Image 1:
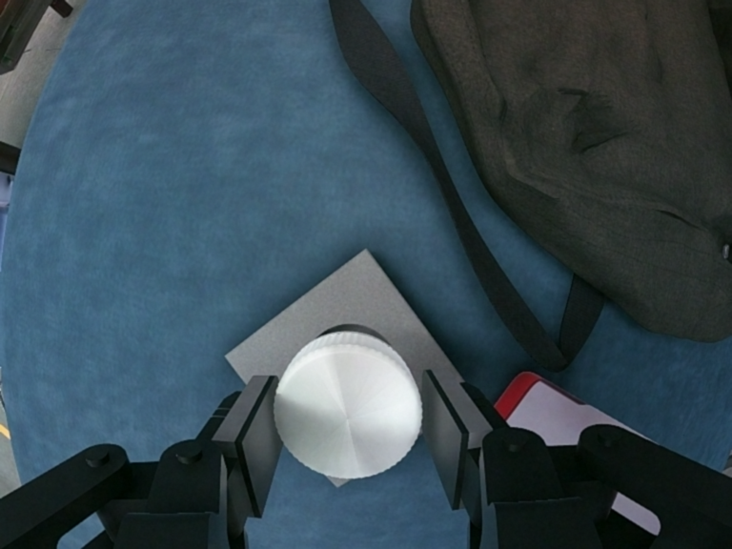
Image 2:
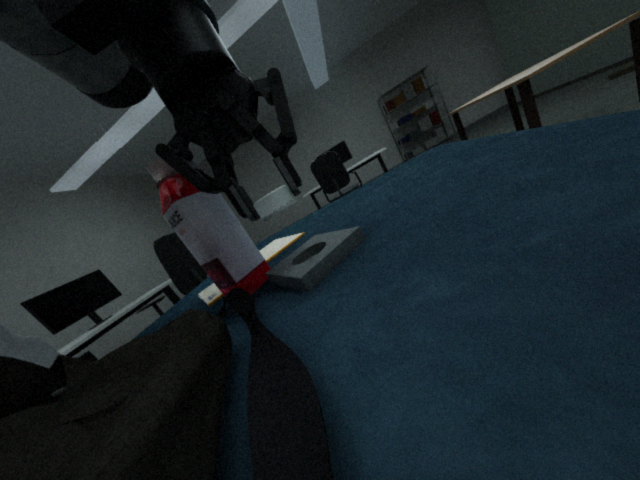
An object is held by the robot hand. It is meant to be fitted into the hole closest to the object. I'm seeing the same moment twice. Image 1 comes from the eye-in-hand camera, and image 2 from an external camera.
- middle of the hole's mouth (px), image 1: [351, 370]
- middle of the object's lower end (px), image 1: [348, 394]
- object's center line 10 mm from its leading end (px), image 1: [348, 406]
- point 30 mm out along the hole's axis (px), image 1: [349, 391]
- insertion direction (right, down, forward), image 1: [-0.03, 0.00, 1.00]
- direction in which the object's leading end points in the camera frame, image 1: [-0.04, -0.01, 1.00]
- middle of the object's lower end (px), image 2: [281, 211]
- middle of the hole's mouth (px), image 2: [308, 252]
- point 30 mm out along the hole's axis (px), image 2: [294, 229]
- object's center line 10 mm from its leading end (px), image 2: [275, 202]
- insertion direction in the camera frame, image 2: [0.50, 0.83, 0.24]
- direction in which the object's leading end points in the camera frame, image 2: [0.51, 0.83, 0.23]
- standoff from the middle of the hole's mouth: 54 mm
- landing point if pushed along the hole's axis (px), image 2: [308, 255]
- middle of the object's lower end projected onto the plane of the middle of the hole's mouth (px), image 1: [351, 355]
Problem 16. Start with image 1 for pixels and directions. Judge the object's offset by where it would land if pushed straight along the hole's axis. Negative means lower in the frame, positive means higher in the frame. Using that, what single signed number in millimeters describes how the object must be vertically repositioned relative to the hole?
-7 mm
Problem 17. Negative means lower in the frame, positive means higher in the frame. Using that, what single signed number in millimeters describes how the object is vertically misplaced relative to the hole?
+7 mm
